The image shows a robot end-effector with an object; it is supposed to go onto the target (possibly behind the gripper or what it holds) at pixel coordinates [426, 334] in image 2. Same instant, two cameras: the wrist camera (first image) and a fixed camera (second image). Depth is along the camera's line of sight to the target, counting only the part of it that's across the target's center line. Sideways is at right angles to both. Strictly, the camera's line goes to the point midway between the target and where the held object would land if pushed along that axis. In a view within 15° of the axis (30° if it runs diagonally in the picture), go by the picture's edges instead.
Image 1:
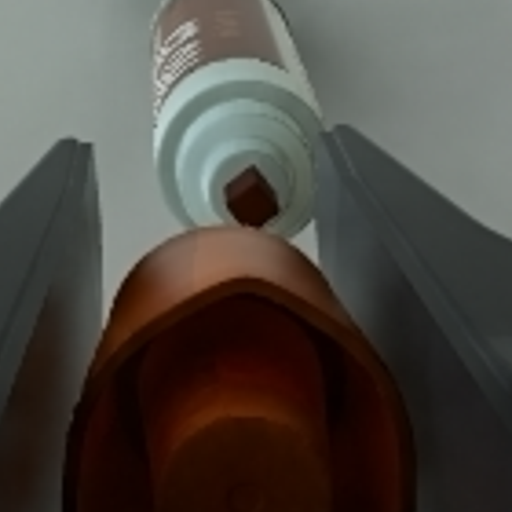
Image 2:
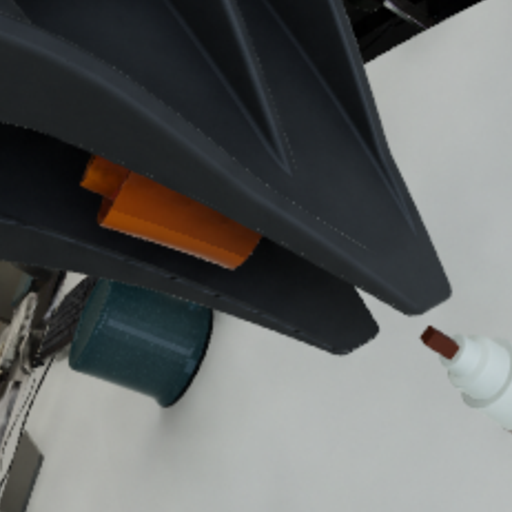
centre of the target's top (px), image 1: [253, 209]
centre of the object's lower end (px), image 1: [224, 338]
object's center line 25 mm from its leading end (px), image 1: [239, 474]
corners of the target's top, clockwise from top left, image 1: [223, 207], [255, 180], [283, 210], [251, 238]
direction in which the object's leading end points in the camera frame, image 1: [-0.04, -0.18, 0.98]
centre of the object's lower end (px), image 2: [249, 229]
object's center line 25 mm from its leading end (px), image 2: [112, 168]
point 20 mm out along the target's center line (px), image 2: [348, 289]
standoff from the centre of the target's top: 0.0435 m
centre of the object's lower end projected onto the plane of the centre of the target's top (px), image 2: [439, 334]
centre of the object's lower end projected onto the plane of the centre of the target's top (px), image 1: [209, 194]
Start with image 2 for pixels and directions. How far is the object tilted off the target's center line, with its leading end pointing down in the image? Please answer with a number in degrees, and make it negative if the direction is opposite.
0
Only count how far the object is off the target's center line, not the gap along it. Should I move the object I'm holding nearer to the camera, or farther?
I should move it farther.
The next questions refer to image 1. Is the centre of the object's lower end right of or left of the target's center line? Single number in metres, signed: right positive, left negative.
-0.0038
